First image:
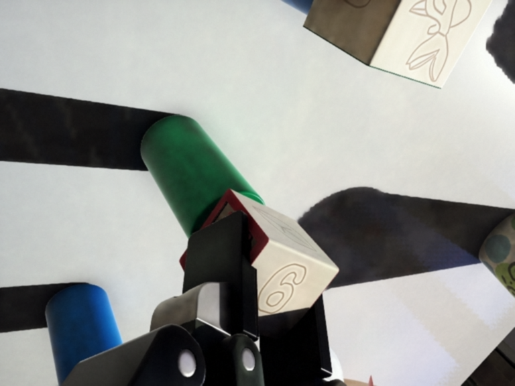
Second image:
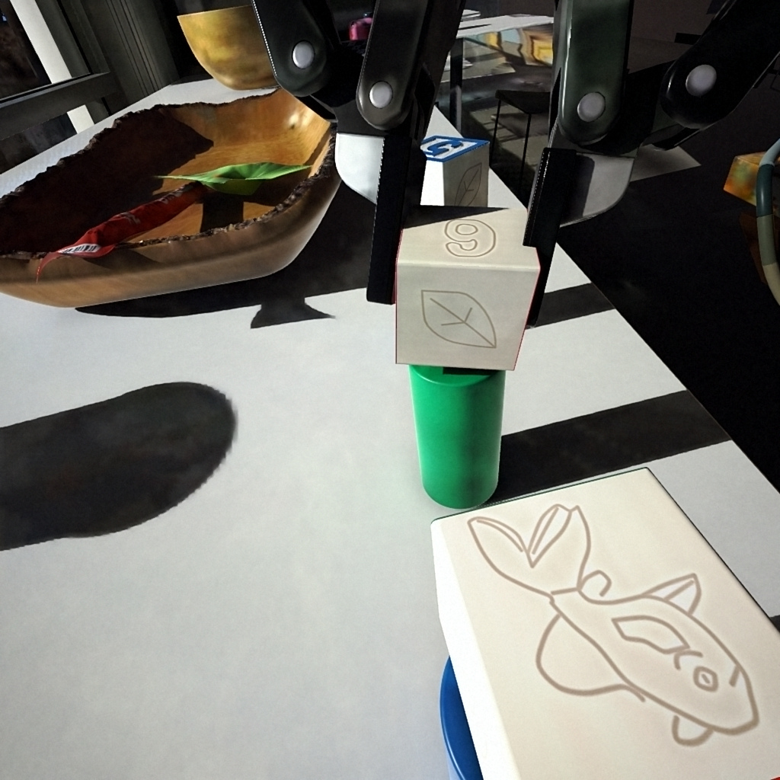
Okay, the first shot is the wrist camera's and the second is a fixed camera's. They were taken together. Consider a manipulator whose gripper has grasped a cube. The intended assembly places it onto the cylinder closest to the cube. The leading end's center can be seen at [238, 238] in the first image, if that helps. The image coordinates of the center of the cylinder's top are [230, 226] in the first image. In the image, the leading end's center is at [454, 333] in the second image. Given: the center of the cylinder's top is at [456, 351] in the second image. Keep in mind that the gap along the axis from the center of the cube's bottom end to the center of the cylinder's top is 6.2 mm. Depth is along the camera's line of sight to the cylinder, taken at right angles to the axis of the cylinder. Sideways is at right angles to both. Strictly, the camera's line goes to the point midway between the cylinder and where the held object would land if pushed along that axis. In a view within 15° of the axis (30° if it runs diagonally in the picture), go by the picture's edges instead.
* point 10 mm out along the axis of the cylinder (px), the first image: [242, 244]
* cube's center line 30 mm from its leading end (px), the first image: [276, 295]
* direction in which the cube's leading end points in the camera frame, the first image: [-0.40, -0.47, 0.78]
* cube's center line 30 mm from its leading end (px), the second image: [467, 232]
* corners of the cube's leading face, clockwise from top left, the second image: [403, 300], [505, 305], [515, 372], [395, 365]
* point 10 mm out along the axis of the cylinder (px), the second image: [456, 322]
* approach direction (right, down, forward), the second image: [0.11, 0.74, 0.66]
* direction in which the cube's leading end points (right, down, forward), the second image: [0.01, 0.70, 0.72]
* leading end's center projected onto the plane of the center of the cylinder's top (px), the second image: [454, 350]
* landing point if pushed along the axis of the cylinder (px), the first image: [230, 227]

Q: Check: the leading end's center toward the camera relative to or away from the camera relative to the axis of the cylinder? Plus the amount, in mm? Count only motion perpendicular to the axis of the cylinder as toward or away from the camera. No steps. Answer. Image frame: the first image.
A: away, 0.5 mm

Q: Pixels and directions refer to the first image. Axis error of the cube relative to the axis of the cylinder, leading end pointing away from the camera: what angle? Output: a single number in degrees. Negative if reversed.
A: 7

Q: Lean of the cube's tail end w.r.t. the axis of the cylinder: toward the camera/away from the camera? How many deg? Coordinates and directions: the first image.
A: toward, 7°

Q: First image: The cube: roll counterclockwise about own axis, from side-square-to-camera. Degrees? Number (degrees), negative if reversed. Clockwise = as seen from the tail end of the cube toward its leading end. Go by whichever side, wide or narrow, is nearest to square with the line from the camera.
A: 27

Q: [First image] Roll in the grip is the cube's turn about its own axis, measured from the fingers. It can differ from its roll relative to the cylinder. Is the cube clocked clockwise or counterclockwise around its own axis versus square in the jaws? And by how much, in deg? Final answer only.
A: counterclockwise, 10°

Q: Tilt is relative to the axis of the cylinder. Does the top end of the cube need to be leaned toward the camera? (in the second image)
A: No

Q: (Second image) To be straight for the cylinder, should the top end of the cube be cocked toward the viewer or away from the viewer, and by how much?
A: Away from the viewer, 4°
